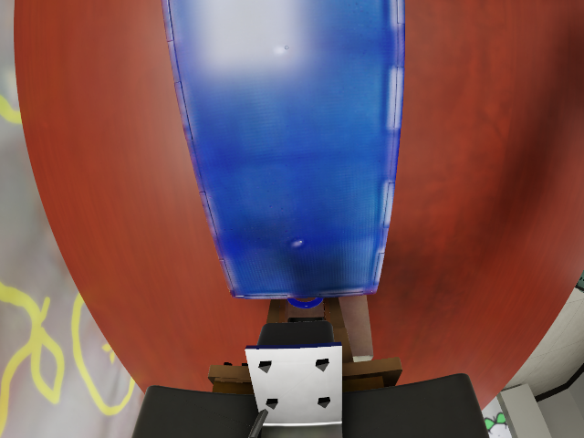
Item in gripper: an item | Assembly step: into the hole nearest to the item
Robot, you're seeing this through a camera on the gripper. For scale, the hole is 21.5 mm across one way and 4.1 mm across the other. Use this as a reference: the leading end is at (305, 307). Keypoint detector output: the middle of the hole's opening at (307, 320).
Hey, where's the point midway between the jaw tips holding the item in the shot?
(304, 291)
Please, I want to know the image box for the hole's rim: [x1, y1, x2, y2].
[290, 317, 324, 323]
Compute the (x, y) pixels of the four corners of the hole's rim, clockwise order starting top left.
(290, 318), (323, 317), (324, 323), (290, 323)
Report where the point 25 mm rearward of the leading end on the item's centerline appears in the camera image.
(304, 279)
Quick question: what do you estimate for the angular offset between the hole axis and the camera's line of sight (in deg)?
24°
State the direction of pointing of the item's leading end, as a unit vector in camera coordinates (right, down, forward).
[0.07, 0.81, 0.58]
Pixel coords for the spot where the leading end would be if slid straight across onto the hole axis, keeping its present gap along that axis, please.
(306, 309)
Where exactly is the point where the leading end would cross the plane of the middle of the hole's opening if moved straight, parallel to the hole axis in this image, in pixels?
(306, 318)
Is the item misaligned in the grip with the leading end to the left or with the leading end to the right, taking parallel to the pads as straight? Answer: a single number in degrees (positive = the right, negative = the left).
-2
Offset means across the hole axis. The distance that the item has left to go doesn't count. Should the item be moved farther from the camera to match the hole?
No
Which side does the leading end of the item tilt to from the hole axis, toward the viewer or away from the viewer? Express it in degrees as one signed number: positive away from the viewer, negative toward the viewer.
-10
